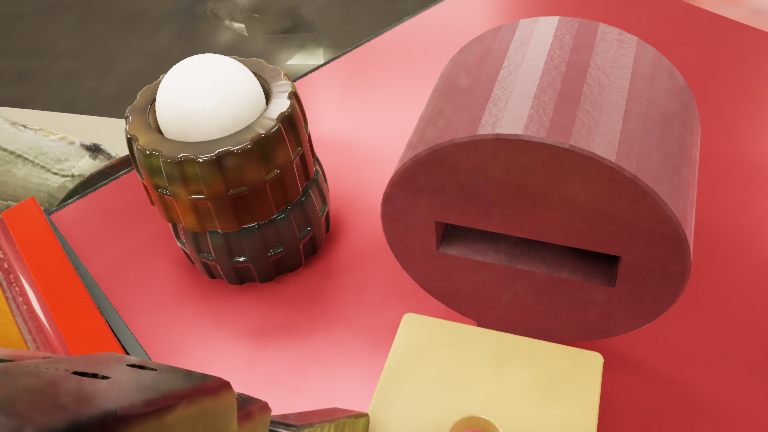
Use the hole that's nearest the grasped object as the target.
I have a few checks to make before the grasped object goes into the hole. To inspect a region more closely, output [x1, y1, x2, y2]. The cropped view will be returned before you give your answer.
[370, 82, 720, 432]
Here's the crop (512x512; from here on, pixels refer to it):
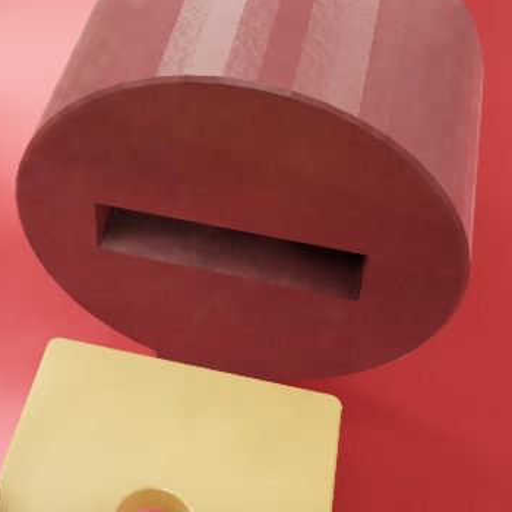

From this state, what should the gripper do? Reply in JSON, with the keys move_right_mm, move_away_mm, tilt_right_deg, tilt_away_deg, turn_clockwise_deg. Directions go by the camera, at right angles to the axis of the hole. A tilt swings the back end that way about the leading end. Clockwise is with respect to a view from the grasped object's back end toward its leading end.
{"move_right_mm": -0.2, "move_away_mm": 0.2, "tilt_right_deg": -2, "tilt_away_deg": 5, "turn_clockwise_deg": -1}

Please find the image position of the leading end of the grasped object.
[189, 385]

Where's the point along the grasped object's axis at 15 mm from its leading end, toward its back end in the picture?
[167, 477]

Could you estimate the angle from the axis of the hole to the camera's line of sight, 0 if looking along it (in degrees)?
51°

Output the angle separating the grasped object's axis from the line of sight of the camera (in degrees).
53°

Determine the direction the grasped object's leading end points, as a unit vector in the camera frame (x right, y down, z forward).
[0.30, -0.66, 0.69]

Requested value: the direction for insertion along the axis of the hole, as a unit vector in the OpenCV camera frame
[0.33, -0.72, 0.61]

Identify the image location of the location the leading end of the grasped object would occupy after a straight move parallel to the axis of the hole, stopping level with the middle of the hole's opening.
[225, 250]

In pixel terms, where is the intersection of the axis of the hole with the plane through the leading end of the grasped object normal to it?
[187, 385]

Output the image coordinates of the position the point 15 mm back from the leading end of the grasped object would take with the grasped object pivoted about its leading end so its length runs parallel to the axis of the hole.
[162, 481]

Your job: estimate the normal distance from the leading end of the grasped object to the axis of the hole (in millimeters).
0.2 mm
